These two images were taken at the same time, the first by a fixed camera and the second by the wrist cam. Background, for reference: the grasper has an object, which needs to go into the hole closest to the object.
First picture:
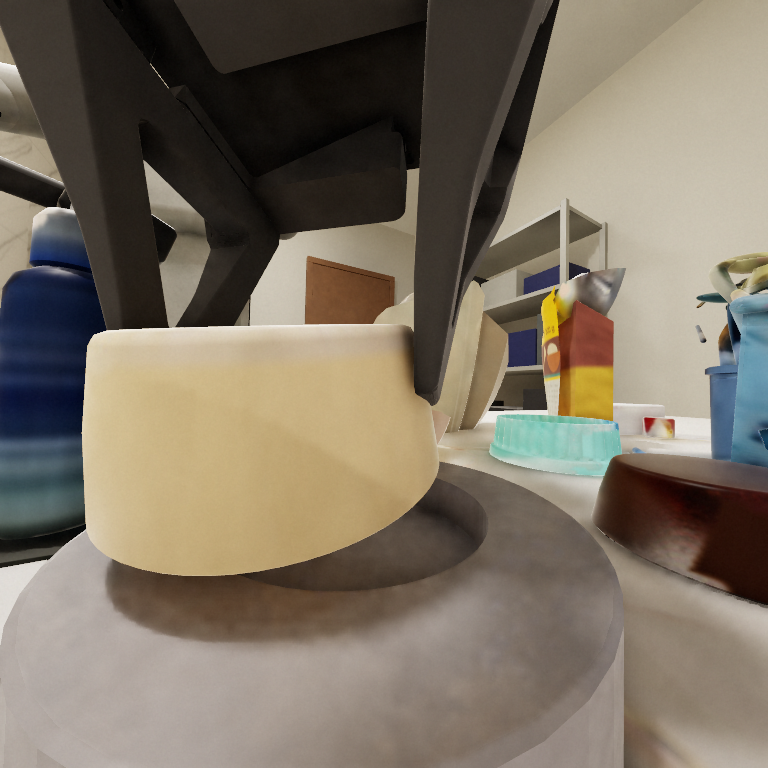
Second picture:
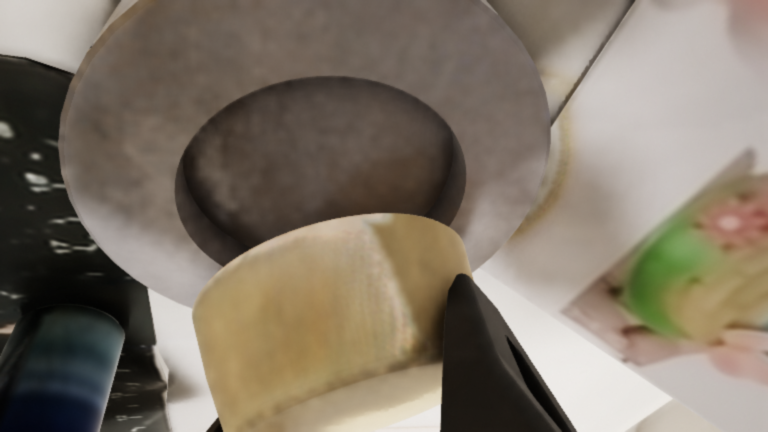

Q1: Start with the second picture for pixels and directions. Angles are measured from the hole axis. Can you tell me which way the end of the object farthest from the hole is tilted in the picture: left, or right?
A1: Right

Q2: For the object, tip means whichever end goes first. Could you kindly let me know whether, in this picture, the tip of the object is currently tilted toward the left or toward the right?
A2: The tip is tilted toward the left.

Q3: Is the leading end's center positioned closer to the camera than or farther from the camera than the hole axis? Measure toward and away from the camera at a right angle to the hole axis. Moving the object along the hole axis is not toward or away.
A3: farther

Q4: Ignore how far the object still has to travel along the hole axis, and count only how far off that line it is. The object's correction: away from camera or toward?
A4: Toward the camera.

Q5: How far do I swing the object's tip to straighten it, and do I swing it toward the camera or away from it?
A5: 10.2°, away from the camera

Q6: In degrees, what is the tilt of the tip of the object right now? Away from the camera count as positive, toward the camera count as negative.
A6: -10.2°
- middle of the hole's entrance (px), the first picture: (350, 500)
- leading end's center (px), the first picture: (291, 455)
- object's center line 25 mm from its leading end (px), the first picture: (281, 343)
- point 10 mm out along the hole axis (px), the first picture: (351, 461)
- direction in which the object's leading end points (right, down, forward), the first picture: [0.03, 0.98, 0.19]
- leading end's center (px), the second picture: (337, 293)
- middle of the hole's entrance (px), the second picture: (328, 205)
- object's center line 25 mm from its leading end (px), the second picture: (363, 396)
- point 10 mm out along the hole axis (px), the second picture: (331, 235)
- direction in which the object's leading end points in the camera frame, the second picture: [-0.28, -0.79, 0.54]
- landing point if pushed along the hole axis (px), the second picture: (332, 249)
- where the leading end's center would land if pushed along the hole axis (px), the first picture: (289, 517)
